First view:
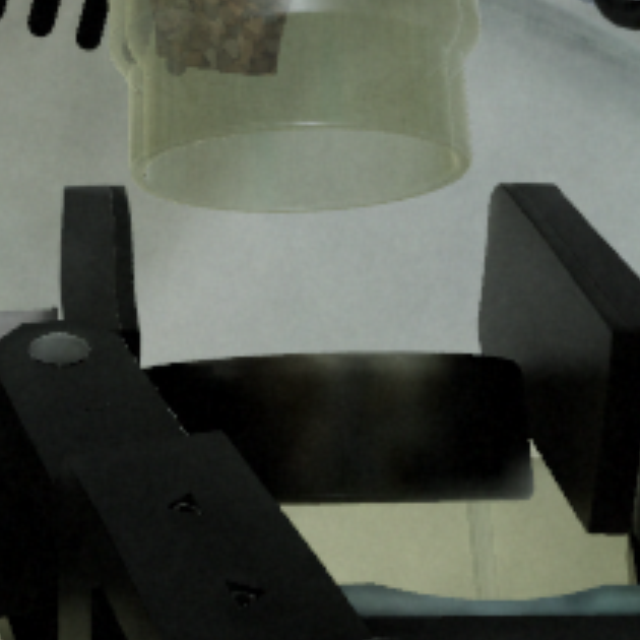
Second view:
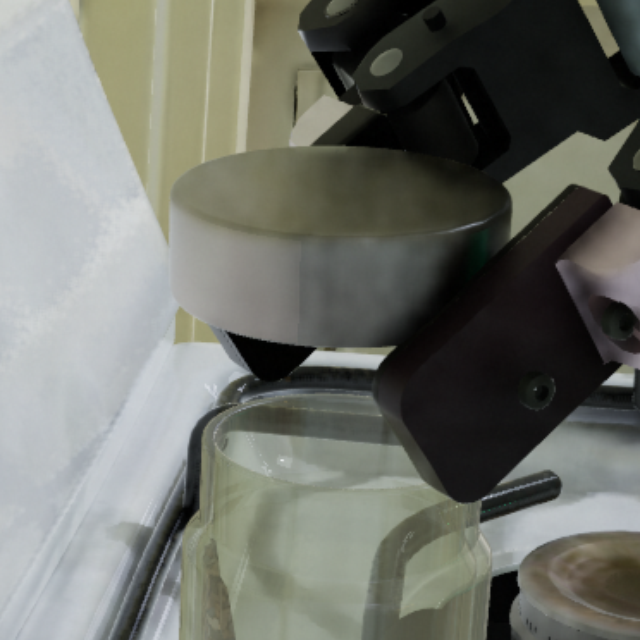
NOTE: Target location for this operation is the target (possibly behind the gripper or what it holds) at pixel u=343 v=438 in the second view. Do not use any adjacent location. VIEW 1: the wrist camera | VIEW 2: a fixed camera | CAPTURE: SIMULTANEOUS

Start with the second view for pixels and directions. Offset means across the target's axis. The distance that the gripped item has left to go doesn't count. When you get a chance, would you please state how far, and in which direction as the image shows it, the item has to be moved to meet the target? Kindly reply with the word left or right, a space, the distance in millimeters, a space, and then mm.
right 1.8 mm

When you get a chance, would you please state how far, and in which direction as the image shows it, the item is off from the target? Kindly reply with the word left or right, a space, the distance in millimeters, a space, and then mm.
left 1.8 mm

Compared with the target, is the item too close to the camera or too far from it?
Too close

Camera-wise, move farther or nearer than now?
Farther

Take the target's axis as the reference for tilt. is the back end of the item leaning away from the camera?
no

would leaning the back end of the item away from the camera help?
yes

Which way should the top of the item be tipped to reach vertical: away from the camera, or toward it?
away
